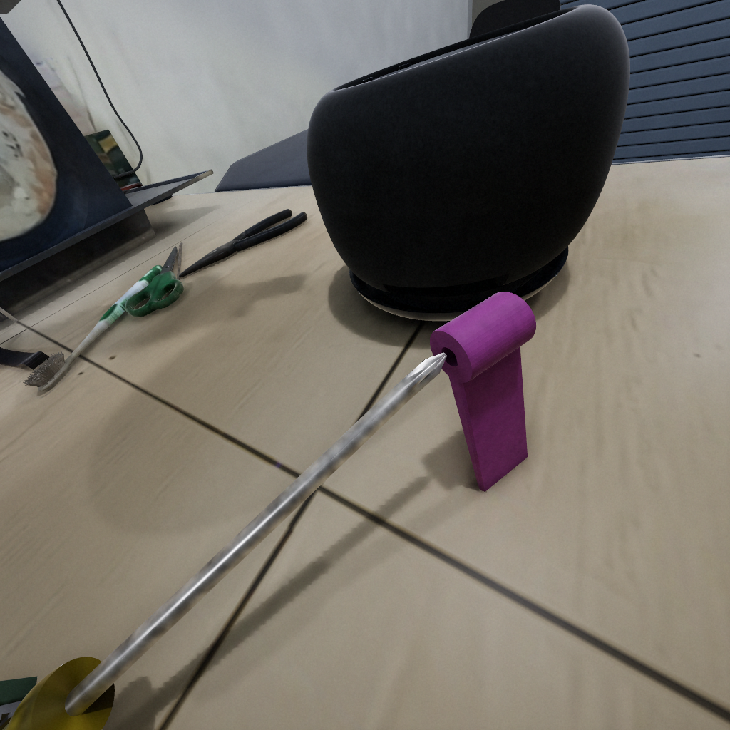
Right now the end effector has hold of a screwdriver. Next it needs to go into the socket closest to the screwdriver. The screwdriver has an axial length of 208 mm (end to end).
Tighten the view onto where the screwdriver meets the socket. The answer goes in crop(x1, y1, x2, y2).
crop(380, 310, 480, 410)
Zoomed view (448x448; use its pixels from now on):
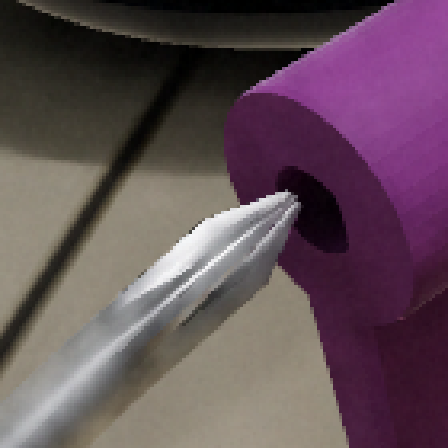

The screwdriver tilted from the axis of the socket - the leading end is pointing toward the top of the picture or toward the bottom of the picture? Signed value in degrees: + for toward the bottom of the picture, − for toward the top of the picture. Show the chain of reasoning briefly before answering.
Leading end at (293, 198)
10 mm back along its center line: (178, 306)
If it were straight, that would be at (166, 279)
The difference has a component of 29.4 px toward the bottom of the picture
At about 16.49 px/mm, that's 29.4 / 16.49 = 1.8 mm
Its tail end leans asin(1.8 / 10) = 10° that way, so its leading end points toward the top of the picture
=> -10

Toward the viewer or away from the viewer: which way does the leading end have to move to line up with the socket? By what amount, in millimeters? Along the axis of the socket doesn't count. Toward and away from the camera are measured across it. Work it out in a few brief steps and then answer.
Leading end at (293, 198), socket at (312, 210)
Gap along the axis ≈ 1.1 mm
Pushed straight in, it lands at (307, 189)
Its miss has a component of 7.9 px toward the viewer
Scale that way ≈ 7.83 px/mm
Offset = 7.9 / 7.83 = 1.0 mm
=> Away, 1.0 mm

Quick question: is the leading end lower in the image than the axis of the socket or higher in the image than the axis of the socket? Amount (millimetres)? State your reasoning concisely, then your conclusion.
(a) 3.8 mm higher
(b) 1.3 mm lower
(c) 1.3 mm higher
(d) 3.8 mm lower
Leading end at (293, 198), socket at (312, 210)
Gap along the axis ≈ 1.1 mm
Pushed straight in, it lands at (307, 189)
Its miss has a component of 20.9 px toward the top of the picture
Scale that way ≈ 16.03 px/mm
Offset = 20.9 / 16.03 = 1.3 mm
=> c

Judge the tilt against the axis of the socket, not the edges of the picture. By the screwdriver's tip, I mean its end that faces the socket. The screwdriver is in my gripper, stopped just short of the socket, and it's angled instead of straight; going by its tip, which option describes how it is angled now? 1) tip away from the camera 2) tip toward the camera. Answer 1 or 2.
2

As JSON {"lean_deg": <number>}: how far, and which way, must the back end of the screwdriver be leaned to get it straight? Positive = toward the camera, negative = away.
{"lean_deg": 10}

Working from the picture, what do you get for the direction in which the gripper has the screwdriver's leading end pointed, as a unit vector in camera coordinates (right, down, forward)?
[0.73, -0.67, 0.09]

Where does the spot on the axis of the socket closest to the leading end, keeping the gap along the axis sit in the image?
(298, 219)

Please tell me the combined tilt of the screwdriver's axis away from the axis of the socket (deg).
14°
